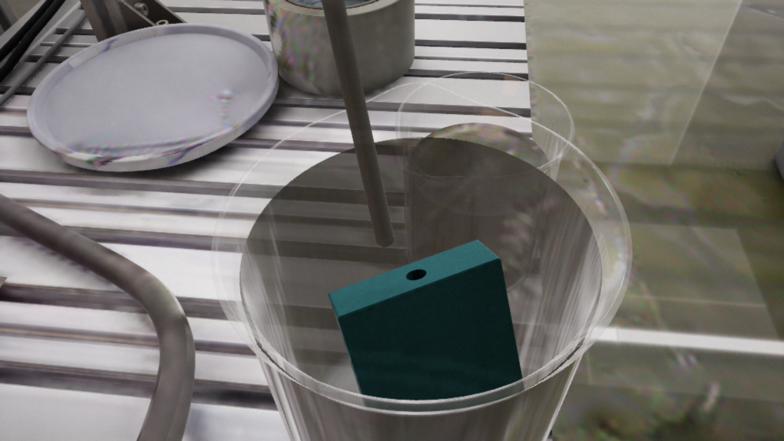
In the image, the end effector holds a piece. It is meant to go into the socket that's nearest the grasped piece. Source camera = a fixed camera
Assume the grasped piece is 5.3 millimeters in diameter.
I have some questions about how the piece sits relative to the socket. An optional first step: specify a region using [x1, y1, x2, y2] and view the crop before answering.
[280, 140, 480, 340]
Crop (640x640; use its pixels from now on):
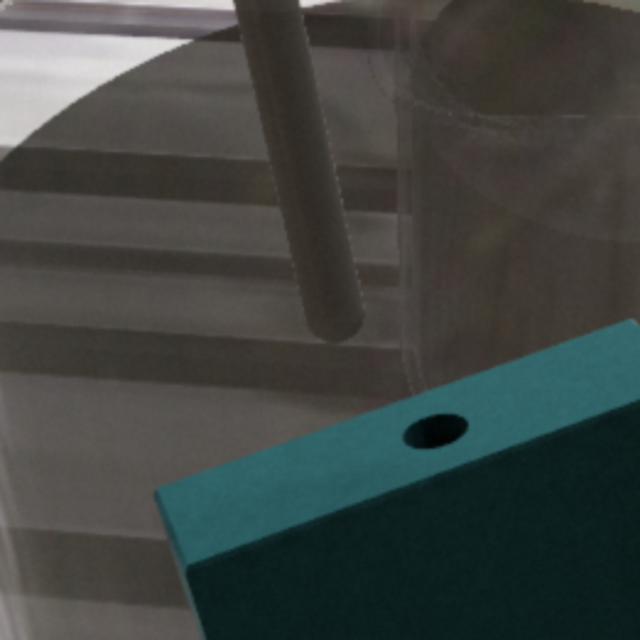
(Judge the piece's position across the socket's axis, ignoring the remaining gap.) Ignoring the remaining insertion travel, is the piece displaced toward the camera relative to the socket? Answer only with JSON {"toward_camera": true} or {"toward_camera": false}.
{"toward_camera": true}
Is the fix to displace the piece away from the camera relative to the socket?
Yes
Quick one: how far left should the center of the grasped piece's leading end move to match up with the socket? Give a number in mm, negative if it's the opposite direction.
-6.2
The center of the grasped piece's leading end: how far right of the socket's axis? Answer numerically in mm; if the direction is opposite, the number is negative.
-6.2
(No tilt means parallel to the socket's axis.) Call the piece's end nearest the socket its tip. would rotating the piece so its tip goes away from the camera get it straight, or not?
yes
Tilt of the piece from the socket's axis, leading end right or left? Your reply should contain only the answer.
Left
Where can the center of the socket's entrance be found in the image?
(435, 431)
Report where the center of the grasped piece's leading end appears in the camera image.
(340, 340)
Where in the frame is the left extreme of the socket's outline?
(402, 439)
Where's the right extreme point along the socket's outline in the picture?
(468, 422)
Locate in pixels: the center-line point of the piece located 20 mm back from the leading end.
(294, 127)
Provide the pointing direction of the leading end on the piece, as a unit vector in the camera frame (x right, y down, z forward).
[0.19, 0.92, 0.35]
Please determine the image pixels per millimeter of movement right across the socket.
10.9
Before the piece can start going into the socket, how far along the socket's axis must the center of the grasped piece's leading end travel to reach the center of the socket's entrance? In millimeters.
12.2 mm
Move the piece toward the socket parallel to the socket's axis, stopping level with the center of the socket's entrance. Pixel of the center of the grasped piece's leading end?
(372, 457)
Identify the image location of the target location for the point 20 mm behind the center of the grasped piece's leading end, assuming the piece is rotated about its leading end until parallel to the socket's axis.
(284, 132)
